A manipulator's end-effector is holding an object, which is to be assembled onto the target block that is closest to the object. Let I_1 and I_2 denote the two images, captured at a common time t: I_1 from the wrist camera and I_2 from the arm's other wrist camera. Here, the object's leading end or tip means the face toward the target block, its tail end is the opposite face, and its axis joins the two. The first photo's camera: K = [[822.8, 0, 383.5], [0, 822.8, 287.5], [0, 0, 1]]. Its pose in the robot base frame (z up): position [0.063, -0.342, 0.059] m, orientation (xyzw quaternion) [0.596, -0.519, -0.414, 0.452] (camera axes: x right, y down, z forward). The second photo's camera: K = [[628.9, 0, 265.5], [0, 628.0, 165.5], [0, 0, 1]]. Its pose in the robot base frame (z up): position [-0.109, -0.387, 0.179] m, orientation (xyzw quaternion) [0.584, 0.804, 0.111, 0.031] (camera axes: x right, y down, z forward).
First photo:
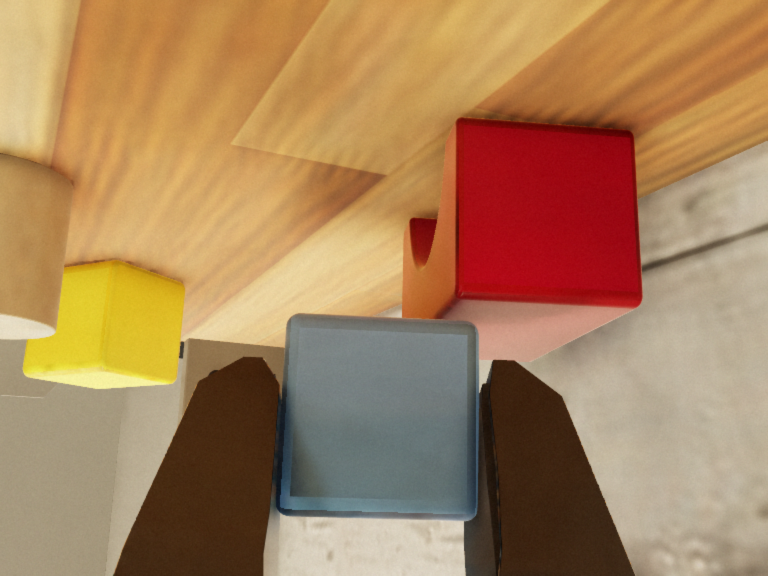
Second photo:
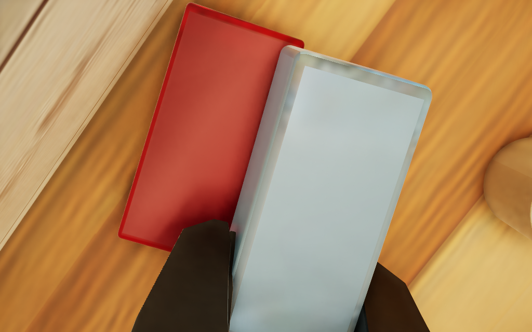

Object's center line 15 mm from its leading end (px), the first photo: [369, 435]
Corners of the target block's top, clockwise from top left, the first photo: [455, 295], [647, 305], [532, 365], [399, 359]
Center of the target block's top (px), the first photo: [501, 337]
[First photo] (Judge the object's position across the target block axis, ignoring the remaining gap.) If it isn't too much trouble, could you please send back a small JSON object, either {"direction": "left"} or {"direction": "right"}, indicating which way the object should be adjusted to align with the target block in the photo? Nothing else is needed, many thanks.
{"direction": "right"}
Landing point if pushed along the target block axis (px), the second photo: [300, 177]
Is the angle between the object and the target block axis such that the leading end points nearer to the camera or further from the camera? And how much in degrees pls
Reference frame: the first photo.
0 degrees
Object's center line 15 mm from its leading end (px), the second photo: [312, 198]
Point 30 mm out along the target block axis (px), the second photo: [207, 170]
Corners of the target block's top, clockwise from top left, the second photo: [185, 1], [307, 43], [229, 271], [114, 238]
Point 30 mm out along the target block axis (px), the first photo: [503, 505]
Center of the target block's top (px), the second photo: [208, 143]
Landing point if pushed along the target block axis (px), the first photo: [372, 330]
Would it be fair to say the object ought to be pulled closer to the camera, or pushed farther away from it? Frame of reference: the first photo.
pushed
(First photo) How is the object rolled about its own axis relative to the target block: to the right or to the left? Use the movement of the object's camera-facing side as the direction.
Left
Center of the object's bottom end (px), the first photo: [372, 350]
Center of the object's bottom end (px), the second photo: [303, 181]
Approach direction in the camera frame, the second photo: [-0.08, -0.21, 0.97]
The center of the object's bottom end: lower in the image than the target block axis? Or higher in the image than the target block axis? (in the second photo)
Lower
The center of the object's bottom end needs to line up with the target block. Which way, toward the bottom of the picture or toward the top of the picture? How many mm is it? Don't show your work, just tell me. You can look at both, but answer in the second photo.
8.9 mm up
